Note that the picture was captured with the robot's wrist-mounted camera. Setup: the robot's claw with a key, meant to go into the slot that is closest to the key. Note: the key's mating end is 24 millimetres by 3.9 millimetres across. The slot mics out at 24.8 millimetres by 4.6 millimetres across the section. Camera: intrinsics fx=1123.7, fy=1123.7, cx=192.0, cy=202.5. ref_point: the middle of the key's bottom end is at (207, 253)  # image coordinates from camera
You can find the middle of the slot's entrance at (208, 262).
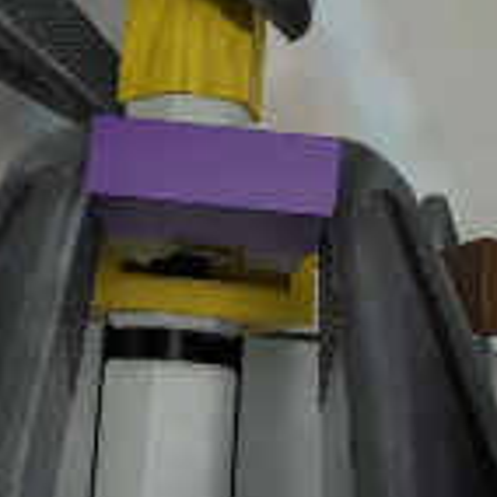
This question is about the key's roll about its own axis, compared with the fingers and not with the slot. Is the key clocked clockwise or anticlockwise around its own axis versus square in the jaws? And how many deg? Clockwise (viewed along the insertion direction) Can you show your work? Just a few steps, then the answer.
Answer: Across its leading end, its midline runs from (122, 245) to (293, 262)
Square in the fingers, that would run from (122, 247) to (293, 260)
So it's rolled about 1° clockwise
=> Clockwise, 1 degree
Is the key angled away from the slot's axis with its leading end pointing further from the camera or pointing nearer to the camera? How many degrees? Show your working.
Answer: Leading end at (207, 253)
30 mm back along its center line: (211, 197)
If it were straight, that would be at (294, 219)
The difference has a component of 65.2 px nearer to the camera
At about 8.8 px/mm, that's 65.2 / 8.8 = 7.4 mm
Its rear end leans asin(7.4 / 30) = 14° that way, so its leading end points further from the camera
=> Further, 14 degrees
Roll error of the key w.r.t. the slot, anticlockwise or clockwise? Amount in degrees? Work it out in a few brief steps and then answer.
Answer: Across its leading end, its midline runs from (122, 245) to (293, 262)
Matched to the slot, that would run from (122, 248) to (293, 259)
So it's rolled about 2° clockwise
=> Clockwise, 2 degrees
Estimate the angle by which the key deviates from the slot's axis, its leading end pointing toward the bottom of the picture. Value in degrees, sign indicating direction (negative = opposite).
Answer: 10
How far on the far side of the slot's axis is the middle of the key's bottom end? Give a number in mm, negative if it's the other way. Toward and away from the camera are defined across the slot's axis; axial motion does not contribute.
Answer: -1.7
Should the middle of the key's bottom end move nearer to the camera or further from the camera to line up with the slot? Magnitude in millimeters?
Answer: Further, 1.7 mm
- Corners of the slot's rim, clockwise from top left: (122, 228), (294, 249), (291, 294), (118, 275)
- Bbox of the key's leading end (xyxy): [121, 235, 294, 272]
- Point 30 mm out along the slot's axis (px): (291, 231)
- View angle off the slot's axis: 19 degrees
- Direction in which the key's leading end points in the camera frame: [0.00, 0.24, 0.97]
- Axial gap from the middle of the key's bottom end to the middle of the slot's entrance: 6.0 mm
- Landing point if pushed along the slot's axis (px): (194, 259)
